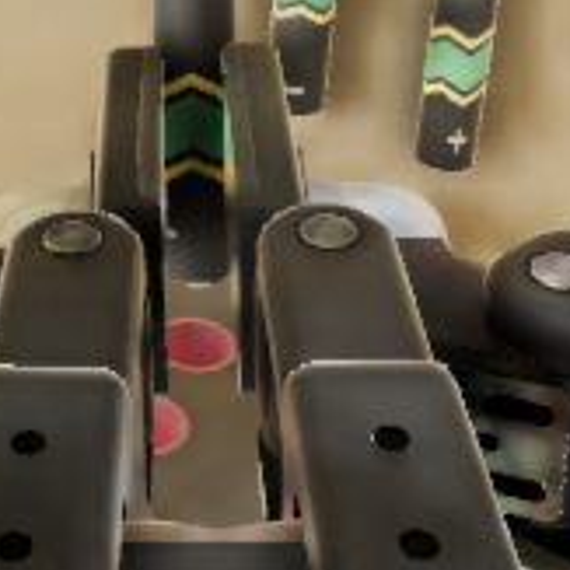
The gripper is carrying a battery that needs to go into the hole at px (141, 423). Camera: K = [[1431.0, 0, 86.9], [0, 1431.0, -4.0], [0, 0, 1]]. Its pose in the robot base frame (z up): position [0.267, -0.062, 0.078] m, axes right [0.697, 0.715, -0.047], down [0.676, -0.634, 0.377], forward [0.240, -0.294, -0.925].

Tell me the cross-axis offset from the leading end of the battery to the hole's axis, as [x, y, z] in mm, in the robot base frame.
[-4.0, -3.7, -5.7]
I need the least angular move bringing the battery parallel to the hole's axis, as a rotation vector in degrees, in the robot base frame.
[7, 7, -5]
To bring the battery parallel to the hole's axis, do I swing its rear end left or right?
Right
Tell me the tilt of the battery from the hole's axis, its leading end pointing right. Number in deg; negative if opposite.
+5
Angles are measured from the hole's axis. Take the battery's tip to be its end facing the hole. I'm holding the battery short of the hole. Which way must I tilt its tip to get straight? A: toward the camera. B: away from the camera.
B
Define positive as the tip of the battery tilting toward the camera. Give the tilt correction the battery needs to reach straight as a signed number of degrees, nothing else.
-10
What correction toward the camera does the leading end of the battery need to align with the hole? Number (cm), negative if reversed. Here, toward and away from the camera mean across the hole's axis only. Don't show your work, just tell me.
-0.55
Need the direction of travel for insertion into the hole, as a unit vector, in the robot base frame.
[0.69, -0.73, 0.00]
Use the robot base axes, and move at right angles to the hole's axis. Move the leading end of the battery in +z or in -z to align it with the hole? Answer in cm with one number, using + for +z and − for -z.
-0.57
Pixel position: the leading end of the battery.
(198, 281)
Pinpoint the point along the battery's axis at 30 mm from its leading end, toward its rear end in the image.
(193, 38)
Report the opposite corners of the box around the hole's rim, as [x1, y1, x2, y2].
[101, 397, 182, 450]
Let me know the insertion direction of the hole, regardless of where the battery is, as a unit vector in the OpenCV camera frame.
[-0.04, 0.92, 0.38]
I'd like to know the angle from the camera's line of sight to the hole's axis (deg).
51 deg
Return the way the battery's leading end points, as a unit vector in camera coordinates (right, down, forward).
[0.04, 0.98, 0.21]
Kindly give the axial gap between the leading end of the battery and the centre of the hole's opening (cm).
2.60 cm
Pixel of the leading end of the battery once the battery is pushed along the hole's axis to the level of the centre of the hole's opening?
(184, 455)
